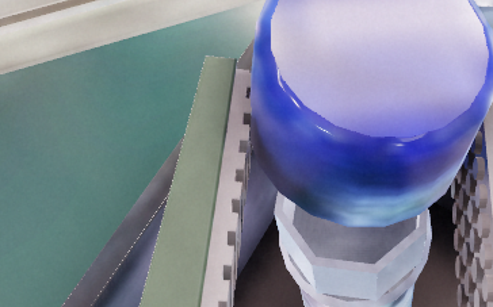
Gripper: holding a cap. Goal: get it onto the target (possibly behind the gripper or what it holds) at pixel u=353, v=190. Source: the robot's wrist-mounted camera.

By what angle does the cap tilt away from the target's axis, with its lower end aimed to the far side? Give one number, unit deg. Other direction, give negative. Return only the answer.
-5.3
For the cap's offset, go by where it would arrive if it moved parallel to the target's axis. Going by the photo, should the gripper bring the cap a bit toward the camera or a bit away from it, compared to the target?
A bit toward the camera, 1.5 mm.
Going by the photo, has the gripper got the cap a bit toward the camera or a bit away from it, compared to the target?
A bit away from the camera, 1.5 mm.
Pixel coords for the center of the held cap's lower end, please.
(357, 117)
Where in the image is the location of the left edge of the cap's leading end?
(246, 112)
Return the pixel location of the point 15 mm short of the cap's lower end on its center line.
(372, 63)
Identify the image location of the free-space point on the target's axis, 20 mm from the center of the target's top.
(351, 145)
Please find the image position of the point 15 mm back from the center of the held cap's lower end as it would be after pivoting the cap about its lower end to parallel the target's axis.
(356, 72)
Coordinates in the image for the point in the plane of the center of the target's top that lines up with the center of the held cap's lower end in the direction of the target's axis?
(359, 181)
